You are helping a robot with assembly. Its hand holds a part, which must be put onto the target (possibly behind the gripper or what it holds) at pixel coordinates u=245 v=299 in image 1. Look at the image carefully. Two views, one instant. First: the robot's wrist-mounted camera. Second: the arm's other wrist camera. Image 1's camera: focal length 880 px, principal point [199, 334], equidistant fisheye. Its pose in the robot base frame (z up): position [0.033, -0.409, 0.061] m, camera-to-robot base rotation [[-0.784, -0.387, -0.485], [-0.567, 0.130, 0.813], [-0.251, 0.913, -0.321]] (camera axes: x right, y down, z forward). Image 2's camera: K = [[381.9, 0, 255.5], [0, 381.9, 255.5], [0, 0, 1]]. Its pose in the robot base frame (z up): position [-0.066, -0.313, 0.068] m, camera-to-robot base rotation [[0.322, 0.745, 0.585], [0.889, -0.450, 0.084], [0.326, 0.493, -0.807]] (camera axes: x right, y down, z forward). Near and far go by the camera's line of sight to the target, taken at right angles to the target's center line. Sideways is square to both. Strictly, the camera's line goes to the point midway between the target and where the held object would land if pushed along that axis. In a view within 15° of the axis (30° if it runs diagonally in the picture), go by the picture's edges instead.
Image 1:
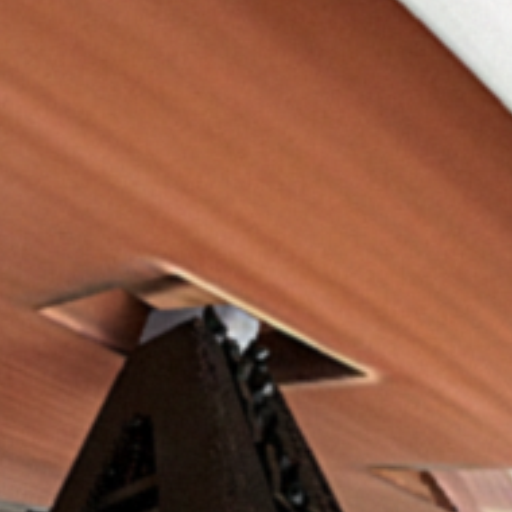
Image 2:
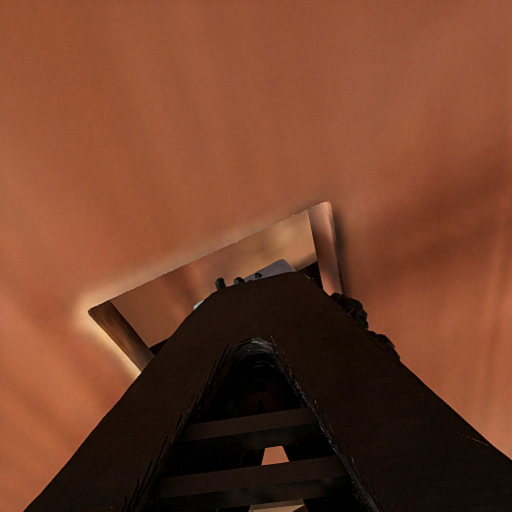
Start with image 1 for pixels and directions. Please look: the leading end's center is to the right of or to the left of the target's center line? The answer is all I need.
left
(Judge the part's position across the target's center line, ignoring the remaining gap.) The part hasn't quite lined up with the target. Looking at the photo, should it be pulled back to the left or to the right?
It should be pulled back to the right.
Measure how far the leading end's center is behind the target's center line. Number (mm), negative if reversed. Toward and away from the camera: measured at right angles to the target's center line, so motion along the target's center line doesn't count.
-0.2
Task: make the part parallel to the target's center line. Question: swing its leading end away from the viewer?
yes
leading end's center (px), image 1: [205, 314]
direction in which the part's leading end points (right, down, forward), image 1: [0.32, -0.91, 0.25]
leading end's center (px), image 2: [247, 289]
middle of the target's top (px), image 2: [219, 265]
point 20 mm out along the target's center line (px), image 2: [259, 348]
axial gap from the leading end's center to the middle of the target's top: 3.7 mm
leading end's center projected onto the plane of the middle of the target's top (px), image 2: [240, 277]
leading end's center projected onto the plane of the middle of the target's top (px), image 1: [212, 290]
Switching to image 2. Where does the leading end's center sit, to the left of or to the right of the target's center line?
right
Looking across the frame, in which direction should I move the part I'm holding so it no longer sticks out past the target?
To the left.
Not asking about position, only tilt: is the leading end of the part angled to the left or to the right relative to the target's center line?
left
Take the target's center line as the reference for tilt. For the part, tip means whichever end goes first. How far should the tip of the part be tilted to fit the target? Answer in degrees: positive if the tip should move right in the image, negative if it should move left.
+5°
